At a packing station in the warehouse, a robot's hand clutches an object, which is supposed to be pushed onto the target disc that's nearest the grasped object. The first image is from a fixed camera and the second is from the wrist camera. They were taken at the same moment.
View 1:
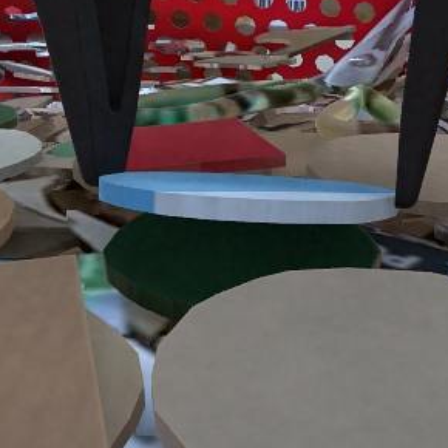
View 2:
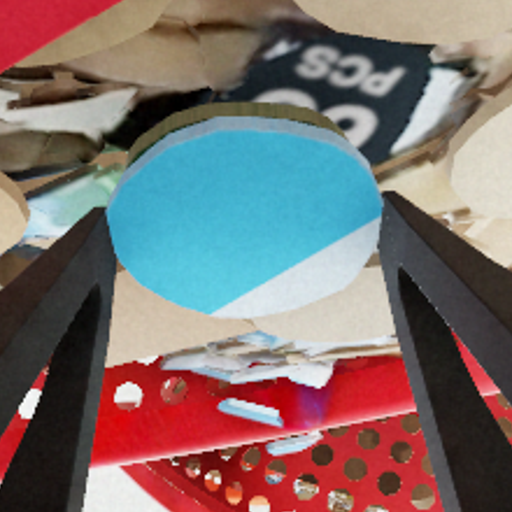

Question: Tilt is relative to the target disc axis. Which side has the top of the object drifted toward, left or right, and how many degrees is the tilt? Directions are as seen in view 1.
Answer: Right, 3°
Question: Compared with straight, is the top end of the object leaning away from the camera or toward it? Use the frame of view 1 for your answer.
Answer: Away
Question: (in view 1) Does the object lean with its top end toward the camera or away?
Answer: away
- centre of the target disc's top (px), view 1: (242, 243)
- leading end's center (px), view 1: (243, 202)
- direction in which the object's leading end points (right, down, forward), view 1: [-0.05, 0.99, 0.11]
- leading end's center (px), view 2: (245, 220)
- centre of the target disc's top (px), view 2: (242, 189)
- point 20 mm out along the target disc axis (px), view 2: (248, 277)
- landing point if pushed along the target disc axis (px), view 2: (243, 187)
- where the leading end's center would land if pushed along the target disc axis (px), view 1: (243, 241)
